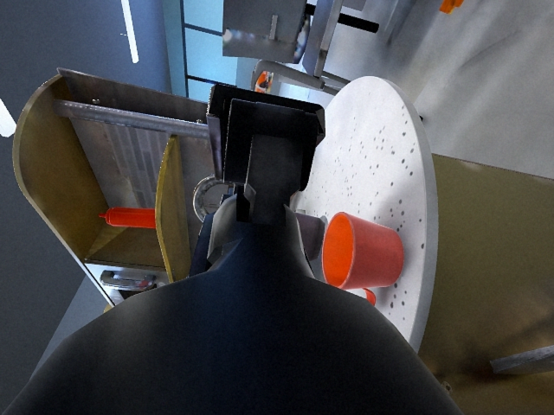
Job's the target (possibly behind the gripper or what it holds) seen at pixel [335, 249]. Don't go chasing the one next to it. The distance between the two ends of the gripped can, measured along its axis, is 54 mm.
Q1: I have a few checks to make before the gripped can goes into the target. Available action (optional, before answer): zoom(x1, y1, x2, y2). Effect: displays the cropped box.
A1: zoom(290, 150, 510, 370)
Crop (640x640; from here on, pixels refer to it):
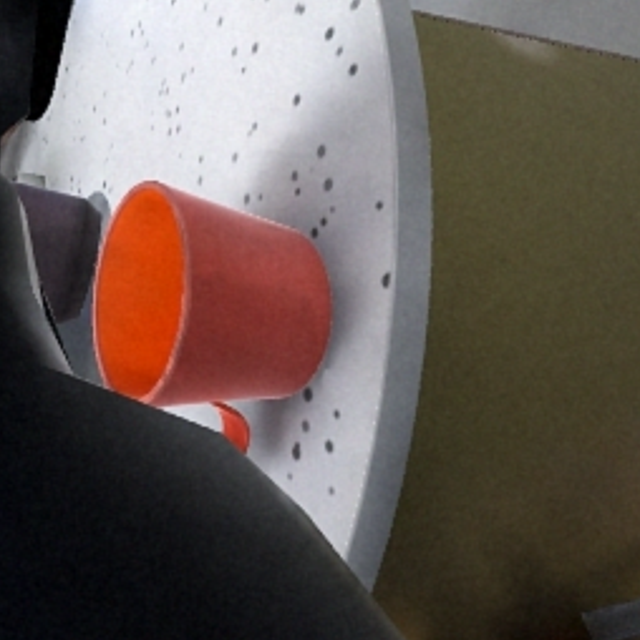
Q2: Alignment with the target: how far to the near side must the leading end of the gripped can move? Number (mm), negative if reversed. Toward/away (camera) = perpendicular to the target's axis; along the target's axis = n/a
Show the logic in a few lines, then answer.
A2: Leading end at [88, 265], target at [132, 291]
Gap along the axis ≈ 22.8 mm
Pushed straight in, it lands at [188, 279]
Its miss has a component of 53.7 px to the near side
Scale that way ≈ 1.84 px/mm
Offset = 53.7 / 1.84 = 29.2 mm
Answer: -29.2
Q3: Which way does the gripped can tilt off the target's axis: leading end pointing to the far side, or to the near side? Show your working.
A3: If it were straight, the gripped can would be seen about 70° from end-on
It's seen about 85° from end-on
Its tail end leans 85 - 70 = 15° to the far side, so its leading end points to the near side
Answer: near side
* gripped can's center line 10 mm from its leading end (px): [43, 254]
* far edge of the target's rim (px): [95, 285]
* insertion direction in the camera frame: [0.98, 0.15, 0.15]
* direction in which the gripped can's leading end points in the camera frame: [0.97, 0.23, -0.11]
